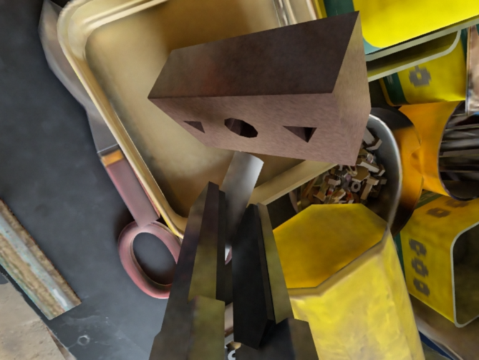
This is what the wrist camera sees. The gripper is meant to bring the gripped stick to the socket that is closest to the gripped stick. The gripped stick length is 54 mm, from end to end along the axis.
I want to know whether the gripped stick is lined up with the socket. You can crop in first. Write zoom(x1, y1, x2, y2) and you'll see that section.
zoom(190, 110, 330, 250)
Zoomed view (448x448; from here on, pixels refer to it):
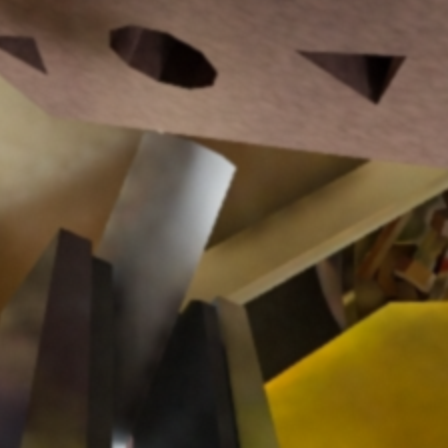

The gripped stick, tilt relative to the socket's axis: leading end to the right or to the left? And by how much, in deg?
0 degrees

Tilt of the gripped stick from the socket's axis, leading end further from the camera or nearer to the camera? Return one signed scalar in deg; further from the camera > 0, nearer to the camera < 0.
-5
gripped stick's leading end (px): (189, 153)
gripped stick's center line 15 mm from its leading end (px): (143, 266)
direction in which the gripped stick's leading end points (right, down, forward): [0.37, -0.92, 0.13]
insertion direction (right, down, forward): [0.36, -0.91, 0.22]
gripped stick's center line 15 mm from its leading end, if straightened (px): (145, 265)
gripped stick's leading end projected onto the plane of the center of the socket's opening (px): (218, 78)
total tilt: 5 degrees
